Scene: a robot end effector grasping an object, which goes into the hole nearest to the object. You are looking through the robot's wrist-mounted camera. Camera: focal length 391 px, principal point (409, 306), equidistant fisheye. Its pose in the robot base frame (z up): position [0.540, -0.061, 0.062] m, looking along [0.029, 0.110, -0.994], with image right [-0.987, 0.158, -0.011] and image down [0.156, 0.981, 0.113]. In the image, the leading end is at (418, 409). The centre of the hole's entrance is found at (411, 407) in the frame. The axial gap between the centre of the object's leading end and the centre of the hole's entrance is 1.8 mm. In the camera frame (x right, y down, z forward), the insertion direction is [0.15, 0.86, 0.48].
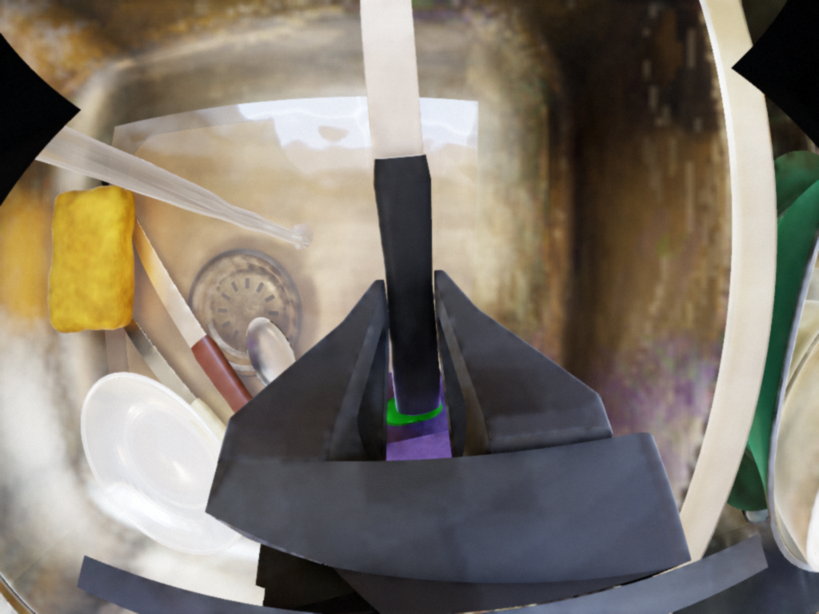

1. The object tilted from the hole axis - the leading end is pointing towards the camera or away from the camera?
Away
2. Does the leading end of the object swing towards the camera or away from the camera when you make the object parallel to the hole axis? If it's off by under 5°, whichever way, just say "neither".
neither
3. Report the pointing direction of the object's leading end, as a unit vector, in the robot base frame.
[0.09, 0.91, -0.41]
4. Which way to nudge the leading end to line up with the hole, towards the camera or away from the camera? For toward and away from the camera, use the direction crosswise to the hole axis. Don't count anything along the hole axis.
Away
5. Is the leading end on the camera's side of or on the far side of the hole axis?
Camera's side
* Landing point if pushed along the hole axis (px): (419, 412)
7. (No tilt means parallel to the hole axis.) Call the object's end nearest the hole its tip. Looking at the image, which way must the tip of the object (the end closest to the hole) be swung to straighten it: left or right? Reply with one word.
right
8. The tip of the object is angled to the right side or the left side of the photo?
It is angled to the left side.
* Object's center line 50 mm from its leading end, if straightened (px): (396, 297)
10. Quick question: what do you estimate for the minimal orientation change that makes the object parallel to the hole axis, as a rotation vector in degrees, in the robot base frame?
[2, 2, 5]
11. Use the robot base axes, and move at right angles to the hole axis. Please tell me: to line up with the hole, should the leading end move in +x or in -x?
+x
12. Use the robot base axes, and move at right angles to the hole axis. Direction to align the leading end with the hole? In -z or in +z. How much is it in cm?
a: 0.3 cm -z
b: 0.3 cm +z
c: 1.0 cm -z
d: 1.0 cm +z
a
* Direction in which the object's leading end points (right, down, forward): [0.06, 0.86, 0.51]
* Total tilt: 5°
